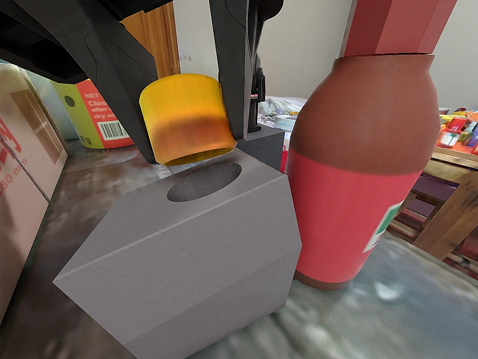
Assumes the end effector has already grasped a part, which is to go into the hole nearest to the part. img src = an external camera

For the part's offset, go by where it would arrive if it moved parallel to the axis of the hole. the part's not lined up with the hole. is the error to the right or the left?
to the right
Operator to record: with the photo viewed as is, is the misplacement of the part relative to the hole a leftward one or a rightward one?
Rightward
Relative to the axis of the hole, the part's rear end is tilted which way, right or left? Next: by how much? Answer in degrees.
Right, 7.7°
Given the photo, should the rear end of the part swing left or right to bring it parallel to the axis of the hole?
Left
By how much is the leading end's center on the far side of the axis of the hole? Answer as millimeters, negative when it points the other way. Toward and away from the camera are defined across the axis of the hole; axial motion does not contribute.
-0.6
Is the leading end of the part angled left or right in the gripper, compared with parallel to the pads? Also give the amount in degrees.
Right, 0.4°
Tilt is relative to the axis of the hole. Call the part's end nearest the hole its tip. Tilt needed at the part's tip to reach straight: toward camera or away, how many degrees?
Away, 18.5°
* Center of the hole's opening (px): (204, 179)
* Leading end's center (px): (200, 157)
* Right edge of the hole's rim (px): (240, 165)
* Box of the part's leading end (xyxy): [159, 146, 237, 166]
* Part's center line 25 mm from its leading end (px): (184, 99)
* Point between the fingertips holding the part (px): (202, 152)
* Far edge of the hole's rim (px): (201, 169)
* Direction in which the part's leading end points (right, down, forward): [0.25, 0.97, 0.06]
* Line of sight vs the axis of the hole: 71.1°
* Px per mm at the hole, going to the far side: 0.7
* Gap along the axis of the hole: 10.2 mm
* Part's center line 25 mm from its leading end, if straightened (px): (174, 95)
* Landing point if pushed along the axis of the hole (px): (208, 178)
